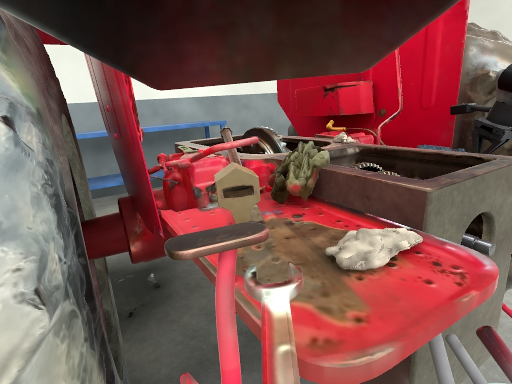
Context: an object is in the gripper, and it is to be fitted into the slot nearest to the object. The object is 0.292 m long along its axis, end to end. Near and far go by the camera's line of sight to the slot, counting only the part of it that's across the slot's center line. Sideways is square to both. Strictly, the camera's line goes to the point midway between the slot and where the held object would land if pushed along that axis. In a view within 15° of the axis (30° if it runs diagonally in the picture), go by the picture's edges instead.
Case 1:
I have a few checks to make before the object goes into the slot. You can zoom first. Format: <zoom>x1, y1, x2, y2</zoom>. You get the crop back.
<zoom>170, 110, 430, 370</zoom>
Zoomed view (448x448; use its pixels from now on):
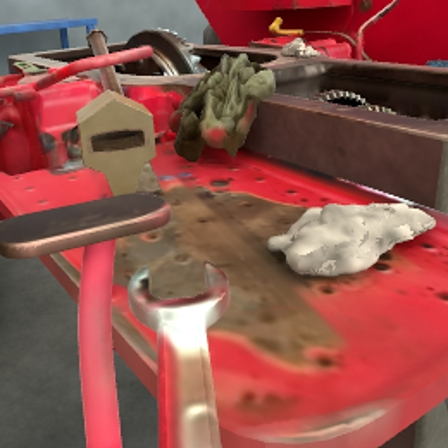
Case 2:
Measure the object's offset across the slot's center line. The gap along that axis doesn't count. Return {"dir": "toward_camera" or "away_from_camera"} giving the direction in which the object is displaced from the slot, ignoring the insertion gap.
{"dir": "toward_camera"}
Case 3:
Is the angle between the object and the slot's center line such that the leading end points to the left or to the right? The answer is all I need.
Right
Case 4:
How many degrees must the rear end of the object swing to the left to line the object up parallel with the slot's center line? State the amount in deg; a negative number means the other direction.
-11
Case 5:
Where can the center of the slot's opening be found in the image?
[118, 140]
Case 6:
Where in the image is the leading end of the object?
[177, 270]
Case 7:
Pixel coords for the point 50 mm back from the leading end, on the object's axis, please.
[183, 367]
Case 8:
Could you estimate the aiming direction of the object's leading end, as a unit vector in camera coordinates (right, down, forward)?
[0.02, -0.30, 0.95]
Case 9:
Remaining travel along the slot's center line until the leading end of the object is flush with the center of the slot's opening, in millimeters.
Hard to tell from this far: about 172 to 212 mm. A closer look would settle it.
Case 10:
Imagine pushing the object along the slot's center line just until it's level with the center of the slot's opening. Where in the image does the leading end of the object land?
[114, 135]
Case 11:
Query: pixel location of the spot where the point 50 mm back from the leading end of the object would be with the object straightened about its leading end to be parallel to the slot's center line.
[218, 359]
